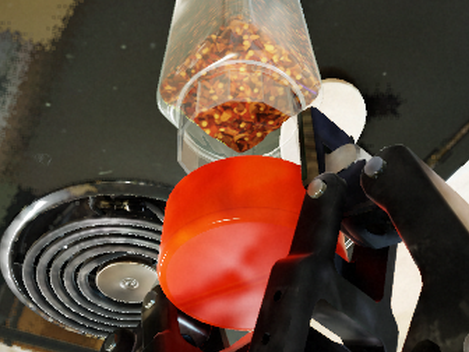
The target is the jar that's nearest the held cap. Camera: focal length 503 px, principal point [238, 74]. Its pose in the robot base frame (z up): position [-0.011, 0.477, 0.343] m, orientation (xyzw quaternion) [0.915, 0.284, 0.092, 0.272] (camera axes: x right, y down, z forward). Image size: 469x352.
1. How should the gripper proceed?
Move the held cap 2.5 mm left. Then slide it straight on.

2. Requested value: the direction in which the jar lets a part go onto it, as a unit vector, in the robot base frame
[0.00, 0.00, -1.00]

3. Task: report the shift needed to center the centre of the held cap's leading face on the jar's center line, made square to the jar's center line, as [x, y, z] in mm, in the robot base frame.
[-2.1, -1.4, 0.0]

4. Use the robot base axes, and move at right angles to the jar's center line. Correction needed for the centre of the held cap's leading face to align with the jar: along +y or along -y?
-y
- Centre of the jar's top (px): [242, 150]
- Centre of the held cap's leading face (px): [251, 219]
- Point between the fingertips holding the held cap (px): [261, 163]
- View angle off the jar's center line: 42 degrees
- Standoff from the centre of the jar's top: 32.9 mm
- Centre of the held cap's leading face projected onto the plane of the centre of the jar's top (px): [248, 150]
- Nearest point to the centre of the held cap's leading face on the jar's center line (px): [244, 219]
